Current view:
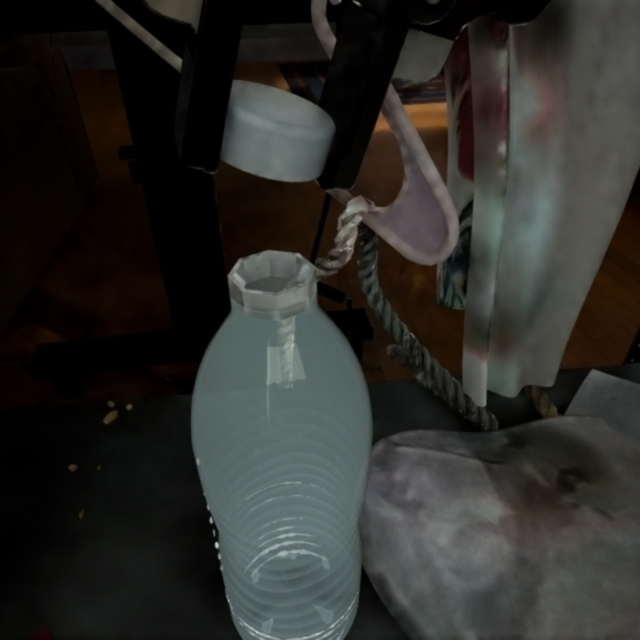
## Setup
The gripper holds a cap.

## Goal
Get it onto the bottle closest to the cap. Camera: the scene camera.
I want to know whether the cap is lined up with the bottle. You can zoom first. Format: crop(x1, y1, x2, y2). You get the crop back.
crop(120, 60, 410, 350)
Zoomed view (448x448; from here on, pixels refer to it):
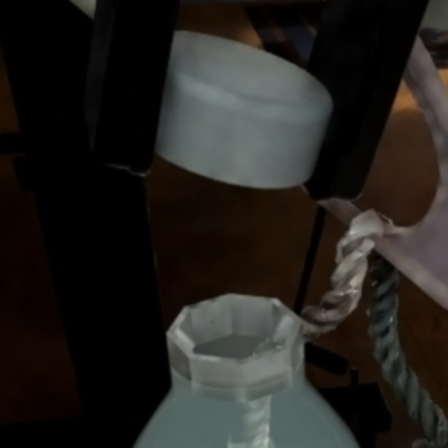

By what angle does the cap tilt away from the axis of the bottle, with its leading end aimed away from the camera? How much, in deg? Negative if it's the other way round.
3

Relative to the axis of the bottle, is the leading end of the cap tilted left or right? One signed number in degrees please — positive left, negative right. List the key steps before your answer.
Leading end at (222, 143)
10 mm back along its center line: (238, 80)
If it were straight, that would be at (217, 76)
The difference has a component of 20.8 px right
At about 6.76 px/mm, that's 20.8 / 6.76 = 3.1 mm
Its top leans asin(3.1 / 10) = 18° that way, so its leading end points left
Answer: 18
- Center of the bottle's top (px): (234, 326)
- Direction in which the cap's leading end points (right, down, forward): [-0.30, 0.76, 0.58]
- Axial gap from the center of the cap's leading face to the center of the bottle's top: 33.3 mm
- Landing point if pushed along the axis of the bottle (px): (236, 327)
